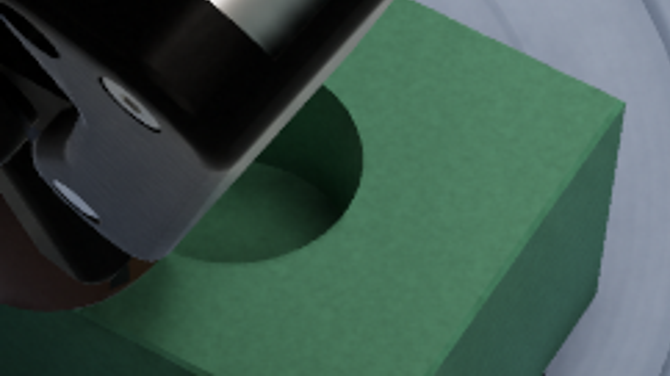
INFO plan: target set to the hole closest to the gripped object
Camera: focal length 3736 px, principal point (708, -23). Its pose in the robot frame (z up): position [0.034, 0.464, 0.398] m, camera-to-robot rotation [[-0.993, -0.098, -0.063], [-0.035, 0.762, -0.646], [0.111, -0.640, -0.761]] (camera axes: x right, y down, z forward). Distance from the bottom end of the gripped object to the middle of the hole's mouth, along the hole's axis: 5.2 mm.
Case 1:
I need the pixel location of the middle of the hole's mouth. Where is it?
(232, 157)
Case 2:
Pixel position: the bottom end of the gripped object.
(69, 207)
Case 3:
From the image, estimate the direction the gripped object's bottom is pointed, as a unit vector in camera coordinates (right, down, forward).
[0.10, 0.51, 0.85]
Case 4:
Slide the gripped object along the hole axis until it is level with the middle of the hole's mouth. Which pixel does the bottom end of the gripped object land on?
(70, 237)
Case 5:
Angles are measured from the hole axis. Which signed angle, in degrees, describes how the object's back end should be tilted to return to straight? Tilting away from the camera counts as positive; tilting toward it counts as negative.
+8.2°
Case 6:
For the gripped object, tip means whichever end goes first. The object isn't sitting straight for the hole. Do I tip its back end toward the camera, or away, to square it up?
Away
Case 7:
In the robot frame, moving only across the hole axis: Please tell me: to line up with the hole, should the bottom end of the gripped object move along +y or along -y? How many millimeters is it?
-y, 12.3 mm
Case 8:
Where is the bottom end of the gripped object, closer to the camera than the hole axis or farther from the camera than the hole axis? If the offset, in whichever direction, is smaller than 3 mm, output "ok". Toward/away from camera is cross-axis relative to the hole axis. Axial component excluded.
Closer
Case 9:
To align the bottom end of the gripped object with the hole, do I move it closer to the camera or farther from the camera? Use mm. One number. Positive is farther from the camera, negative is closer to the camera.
10.2
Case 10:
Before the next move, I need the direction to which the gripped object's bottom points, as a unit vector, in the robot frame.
[-0.21, -0.17, -0.96]
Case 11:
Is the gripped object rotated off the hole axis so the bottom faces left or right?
Right
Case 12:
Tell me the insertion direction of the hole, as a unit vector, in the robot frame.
[0.00, 0.00, -1.00]
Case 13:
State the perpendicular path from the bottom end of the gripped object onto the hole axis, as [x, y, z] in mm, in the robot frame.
[-15.3, -12.3, 0.0]
